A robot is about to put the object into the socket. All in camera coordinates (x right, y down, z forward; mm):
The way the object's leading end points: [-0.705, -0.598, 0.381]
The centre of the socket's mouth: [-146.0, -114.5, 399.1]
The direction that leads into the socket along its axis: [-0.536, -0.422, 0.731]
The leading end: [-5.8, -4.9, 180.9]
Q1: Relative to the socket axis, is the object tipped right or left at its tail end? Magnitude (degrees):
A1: Right, 15°
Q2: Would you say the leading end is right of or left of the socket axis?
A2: Left
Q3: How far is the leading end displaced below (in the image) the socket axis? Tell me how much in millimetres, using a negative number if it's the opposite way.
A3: -14.1
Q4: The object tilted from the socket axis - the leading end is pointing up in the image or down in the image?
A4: Up
